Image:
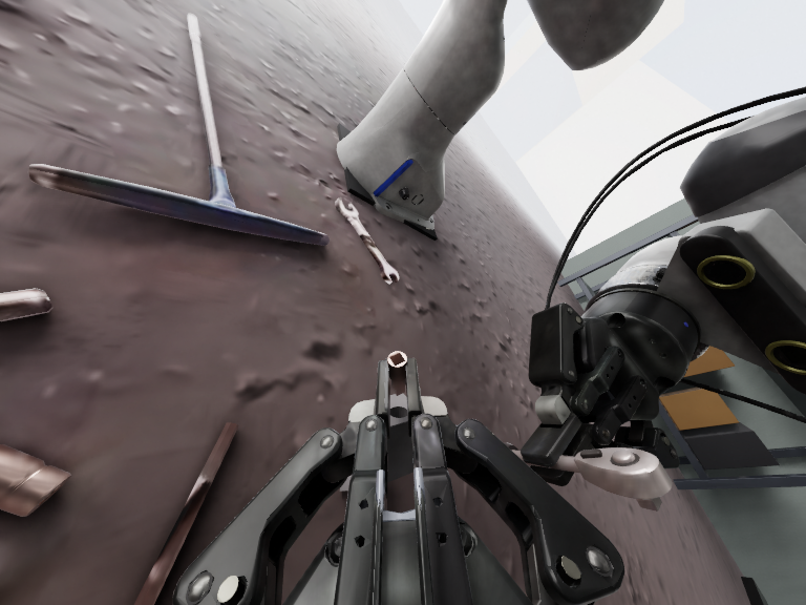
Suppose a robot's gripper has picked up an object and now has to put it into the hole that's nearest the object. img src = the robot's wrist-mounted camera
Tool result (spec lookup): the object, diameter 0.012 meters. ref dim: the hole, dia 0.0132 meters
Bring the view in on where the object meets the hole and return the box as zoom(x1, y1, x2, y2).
zoom(340, 320, 450, 430)
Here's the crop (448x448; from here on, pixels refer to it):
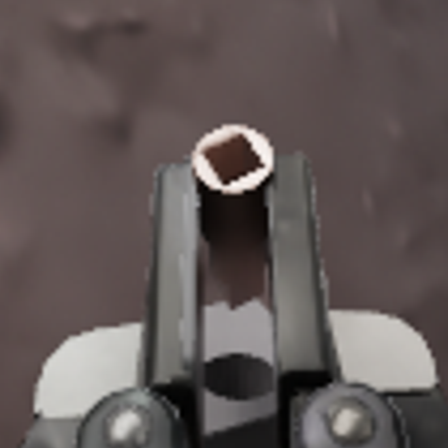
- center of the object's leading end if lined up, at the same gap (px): [242, 290]
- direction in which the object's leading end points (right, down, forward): [0.01, 0.76, 0.65]

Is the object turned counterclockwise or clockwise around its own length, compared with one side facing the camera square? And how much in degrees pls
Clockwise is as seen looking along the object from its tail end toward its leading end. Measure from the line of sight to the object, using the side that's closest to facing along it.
25 degrees counterclockwise
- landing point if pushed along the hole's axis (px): [235, 373]
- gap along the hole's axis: 14.9 mm
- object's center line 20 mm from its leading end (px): [236, 216]

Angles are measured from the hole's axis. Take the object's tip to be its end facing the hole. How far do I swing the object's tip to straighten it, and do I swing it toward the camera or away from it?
32°, toward the camera

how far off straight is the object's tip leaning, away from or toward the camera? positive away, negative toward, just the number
+32°
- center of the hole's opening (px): [238, 375]
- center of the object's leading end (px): [239, 288]
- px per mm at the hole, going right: 6.1
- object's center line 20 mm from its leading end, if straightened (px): [244, 169]

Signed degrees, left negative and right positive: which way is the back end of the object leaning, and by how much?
-3°

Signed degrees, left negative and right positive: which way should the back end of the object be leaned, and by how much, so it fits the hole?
+3°
